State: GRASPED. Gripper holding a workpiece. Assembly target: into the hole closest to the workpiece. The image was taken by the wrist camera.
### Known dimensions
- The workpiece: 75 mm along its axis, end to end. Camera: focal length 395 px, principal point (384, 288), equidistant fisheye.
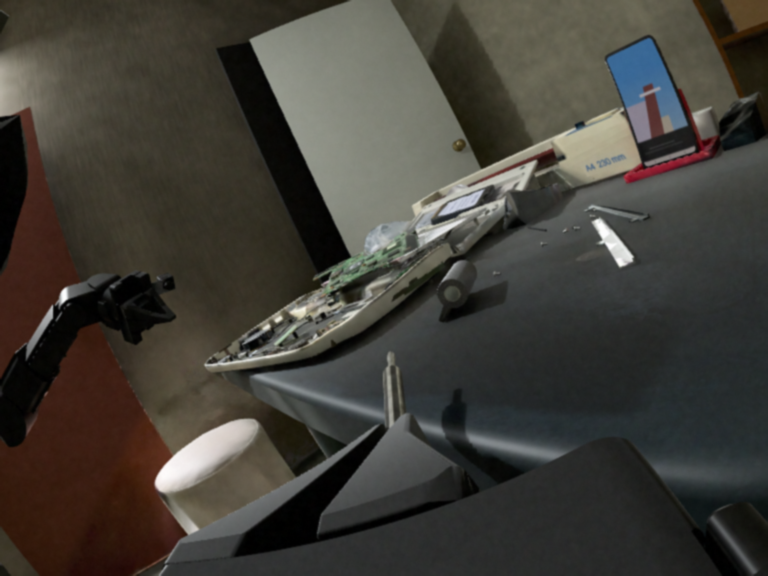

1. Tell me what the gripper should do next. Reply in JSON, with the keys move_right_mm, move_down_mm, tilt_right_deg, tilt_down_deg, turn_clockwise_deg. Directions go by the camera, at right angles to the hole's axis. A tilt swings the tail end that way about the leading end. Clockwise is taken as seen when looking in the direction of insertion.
{"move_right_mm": 9.1, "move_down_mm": 3.0, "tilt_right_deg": -21, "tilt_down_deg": -3, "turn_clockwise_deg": 0}
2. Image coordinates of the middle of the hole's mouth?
(452, 293)
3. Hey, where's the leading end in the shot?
(390, 352)
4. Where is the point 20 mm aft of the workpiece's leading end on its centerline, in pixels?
(393, 380)
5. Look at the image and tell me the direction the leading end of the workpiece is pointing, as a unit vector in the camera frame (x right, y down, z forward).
[-0.03, -0.38, 0.93]
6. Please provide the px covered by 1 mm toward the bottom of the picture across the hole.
1.6
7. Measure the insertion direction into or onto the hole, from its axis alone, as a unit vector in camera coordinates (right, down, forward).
[0.34, -0.30, 0.89]
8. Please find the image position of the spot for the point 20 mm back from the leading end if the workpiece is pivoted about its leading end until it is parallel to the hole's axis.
(372, 376)
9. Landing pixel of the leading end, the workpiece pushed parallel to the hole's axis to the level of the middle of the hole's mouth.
(437, 287)
